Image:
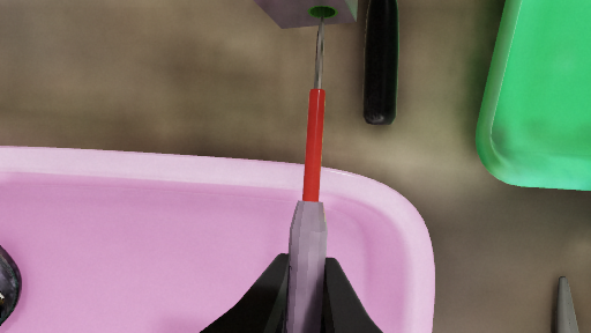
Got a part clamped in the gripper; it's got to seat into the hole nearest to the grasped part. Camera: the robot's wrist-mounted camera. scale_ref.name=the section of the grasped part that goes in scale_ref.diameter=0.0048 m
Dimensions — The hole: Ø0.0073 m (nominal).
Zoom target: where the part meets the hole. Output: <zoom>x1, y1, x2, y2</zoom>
<zoom>250, 0, 370, 120</zoom>
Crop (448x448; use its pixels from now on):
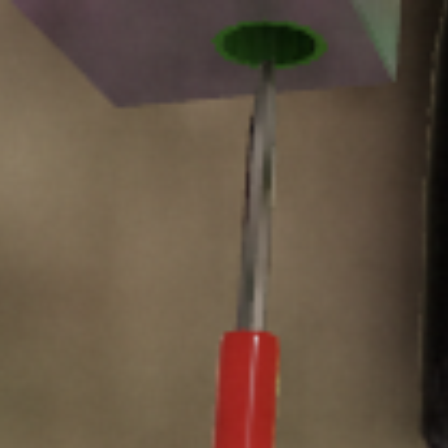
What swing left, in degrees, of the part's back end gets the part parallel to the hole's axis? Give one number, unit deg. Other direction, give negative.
0
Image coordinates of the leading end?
(267, 60)
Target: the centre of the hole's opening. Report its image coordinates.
(269, 45)
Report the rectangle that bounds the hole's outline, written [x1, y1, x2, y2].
[222, 23, 316, 65]
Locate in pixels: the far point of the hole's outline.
(268, 65)
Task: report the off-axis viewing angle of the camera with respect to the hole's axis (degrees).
66
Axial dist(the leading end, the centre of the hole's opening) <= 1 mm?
Yes
